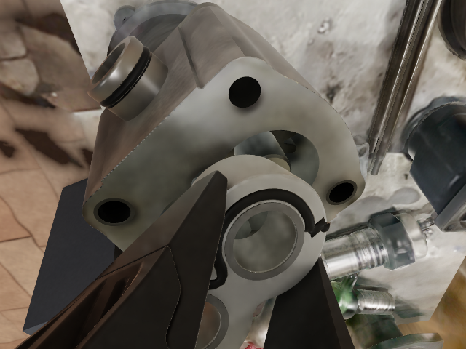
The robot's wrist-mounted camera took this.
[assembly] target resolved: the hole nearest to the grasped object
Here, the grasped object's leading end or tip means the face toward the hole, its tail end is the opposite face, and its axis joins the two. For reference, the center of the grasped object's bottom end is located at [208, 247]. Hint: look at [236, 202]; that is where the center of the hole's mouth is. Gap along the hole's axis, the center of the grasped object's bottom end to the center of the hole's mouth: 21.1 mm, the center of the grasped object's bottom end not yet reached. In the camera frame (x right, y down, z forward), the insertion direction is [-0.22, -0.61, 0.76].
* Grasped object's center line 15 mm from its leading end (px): [219, 271]
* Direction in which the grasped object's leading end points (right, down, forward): [-0.31, -0.29, 0.90]
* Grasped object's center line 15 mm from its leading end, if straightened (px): [215, 284]
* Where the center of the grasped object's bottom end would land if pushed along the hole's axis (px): [199, 205]
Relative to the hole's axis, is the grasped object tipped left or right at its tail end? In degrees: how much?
9 deg right
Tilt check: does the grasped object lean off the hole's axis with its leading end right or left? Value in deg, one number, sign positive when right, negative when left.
-9
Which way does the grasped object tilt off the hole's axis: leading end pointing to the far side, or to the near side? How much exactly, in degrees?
19 deg to the far side
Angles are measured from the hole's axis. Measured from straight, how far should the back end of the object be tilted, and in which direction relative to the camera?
19°, away from the camera
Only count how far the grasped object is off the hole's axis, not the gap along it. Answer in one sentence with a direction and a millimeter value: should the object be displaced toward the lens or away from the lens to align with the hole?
It should be displaced 3.4 mm away from the lens.
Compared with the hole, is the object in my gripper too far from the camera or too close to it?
It's too close to the camera.
